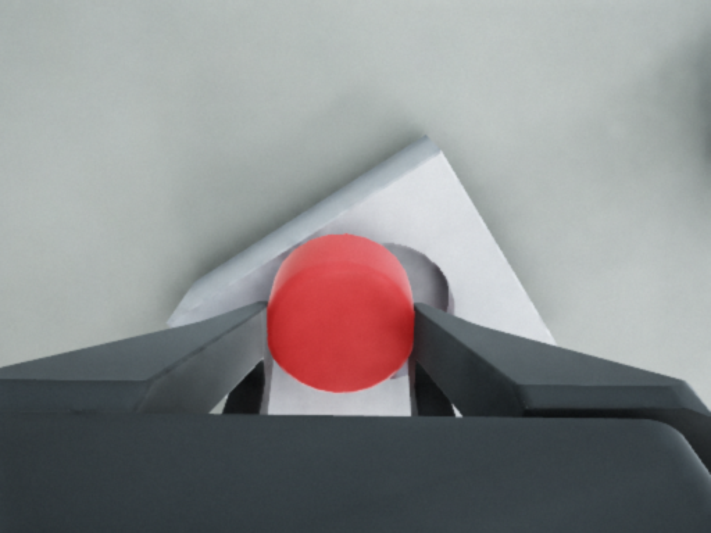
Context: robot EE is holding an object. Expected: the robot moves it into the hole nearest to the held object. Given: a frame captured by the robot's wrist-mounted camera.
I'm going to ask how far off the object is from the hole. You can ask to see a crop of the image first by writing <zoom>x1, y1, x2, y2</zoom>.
<zoom>110, 120, 460, 470</zoom>
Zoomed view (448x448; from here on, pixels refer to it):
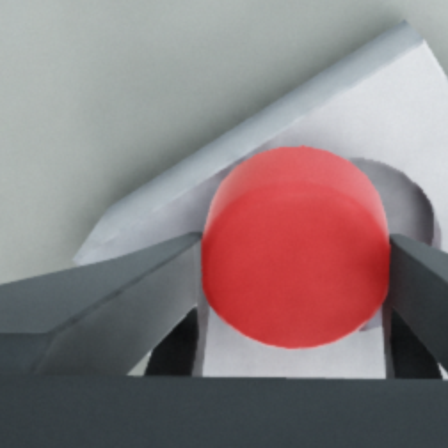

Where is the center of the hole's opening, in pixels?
(347, 247)

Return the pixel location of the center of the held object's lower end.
(297, 228)

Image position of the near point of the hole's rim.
(343, 156)

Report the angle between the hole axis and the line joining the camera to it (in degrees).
22°

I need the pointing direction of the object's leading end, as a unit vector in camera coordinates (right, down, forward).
[0.00, -0.40, 0.91]

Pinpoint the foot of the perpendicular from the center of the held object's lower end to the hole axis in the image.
(348, 257)

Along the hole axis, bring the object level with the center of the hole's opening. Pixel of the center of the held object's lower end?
(297, 219)

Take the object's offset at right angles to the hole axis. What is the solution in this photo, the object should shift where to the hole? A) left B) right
B

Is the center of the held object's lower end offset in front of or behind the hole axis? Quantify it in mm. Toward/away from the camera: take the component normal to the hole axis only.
in front, 5.8 mm

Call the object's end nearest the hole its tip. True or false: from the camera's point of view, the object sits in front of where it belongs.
True

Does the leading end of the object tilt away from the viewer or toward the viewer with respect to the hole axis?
toward

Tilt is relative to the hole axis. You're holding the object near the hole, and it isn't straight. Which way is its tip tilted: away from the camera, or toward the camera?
toward
